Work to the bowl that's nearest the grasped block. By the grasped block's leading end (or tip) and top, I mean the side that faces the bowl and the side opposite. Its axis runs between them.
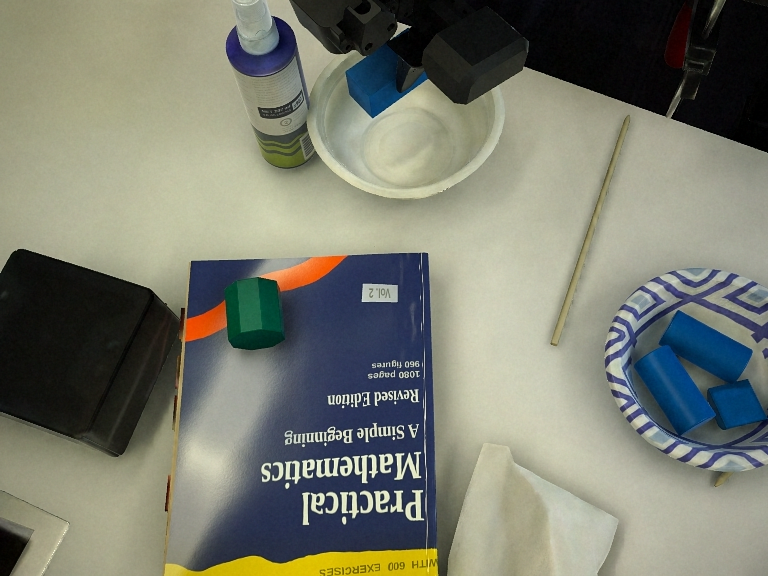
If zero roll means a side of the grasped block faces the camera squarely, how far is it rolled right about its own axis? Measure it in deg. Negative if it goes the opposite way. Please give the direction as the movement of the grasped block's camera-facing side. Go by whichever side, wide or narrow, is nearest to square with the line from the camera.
+33.7
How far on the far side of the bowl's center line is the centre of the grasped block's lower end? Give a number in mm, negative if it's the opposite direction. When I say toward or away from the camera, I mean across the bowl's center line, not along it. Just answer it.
+7.3
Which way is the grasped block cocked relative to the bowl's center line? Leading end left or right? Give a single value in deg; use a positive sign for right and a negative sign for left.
+0.9
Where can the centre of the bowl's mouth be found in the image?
[404, 110]
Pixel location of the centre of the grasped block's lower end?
[391, 85]
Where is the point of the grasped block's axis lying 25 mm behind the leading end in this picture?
[389, 65]
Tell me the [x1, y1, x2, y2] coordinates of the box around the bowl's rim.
[317, 39, 493, 187]
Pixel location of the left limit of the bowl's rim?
[316, 117]
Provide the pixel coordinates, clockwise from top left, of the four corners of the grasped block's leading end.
[349, 94], [409, 51], [433, 75], [372, 119]
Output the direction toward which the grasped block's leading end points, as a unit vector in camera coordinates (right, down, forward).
[0.07, 0.37, 0.92]
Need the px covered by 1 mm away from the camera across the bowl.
1.1
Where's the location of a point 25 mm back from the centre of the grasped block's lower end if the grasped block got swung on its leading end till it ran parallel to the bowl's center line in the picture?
[389, 64]
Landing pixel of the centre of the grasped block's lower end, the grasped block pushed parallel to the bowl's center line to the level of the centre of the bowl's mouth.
[392, 103]
